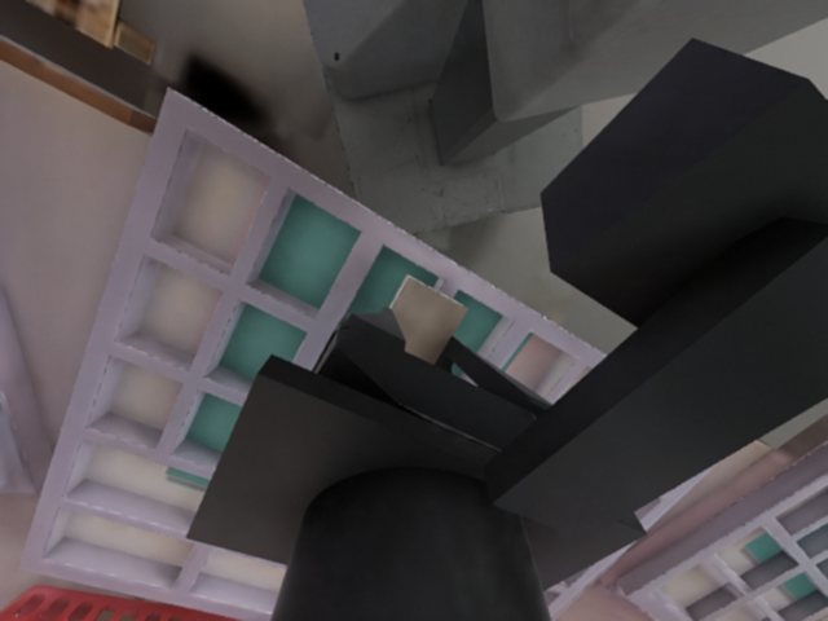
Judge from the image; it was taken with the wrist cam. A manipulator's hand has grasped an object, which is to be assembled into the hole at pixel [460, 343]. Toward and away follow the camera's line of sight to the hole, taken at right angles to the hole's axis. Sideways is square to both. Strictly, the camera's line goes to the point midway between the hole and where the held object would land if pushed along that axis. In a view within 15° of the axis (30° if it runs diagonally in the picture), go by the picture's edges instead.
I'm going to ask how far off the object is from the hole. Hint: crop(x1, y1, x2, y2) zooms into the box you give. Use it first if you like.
crop(240, 120, 630, 510)
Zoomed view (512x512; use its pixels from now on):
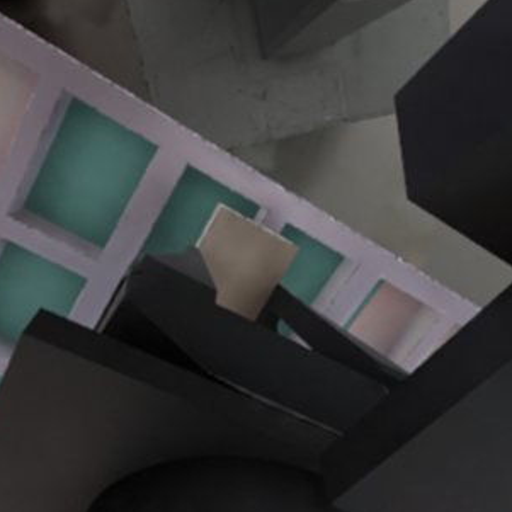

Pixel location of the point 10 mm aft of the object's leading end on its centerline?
[230, 282]

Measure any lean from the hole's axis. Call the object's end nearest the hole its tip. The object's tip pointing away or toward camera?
away

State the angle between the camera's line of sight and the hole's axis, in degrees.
28 degrees

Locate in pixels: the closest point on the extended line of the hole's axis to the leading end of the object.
[292, 298]

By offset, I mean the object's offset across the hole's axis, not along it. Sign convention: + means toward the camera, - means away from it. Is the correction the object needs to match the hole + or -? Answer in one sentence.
The correction is -.

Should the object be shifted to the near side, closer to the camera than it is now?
No

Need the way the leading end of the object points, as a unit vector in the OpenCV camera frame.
[-0.14, -0.24, 0.96]

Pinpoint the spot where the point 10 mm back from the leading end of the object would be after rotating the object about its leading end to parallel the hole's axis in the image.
[228, 284]

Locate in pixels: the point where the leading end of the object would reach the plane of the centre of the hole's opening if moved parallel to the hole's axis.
[226, 270]

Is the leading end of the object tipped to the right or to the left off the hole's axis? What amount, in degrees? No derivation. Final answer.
Left, 5 degrees

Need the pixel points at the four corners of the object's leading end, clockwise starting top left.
[219, 202], [292, 243], [234, 341], [160, 307]

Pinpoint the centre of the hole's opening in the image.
[289, 293]

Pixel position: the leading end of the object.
[227, 275]
